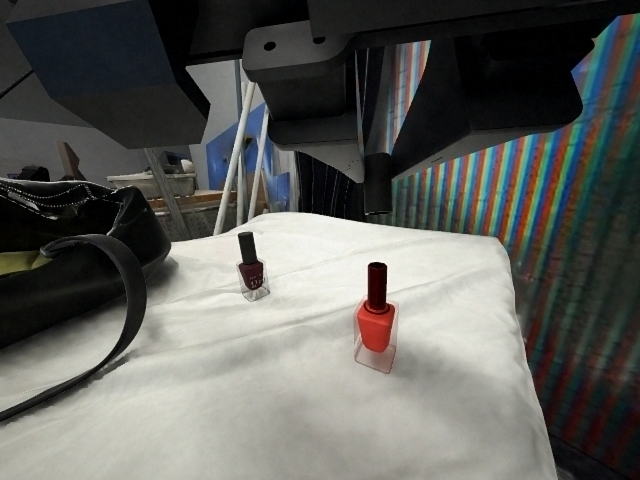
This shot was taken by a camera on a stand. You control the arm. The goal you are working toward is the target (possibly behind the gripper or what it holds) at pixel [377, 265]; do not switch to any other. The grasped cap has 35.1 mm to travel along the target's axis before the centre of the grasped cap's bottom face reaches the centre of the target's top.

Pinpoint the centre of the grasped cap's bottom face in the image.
(378, 213)

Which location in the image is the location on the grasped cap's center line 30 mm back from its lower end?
(376, 165)

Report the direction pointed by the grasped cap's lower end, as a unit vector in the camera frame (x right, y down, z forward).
[0.04, 1.00, 0.00]

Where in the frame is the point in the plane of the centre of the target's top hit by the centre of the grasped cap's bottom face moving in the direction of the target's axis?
(377, 265)

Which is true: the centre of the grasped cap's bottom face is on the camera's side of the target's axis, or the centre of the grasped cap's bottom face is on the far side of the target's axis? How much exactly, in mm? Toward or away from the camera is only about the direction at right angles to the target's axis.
far side, 0.6 mm

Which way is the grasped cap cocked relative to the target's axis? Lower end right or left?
right

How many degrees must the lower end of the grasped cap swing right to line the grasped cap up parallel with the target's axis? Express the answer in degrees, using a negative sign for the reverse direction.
-3

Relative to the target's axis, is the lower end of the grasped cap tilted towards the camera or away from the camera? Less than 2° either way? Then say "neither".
towards

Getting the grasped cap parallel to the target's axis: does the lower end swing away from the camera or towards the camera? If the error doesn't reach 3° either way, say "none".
away
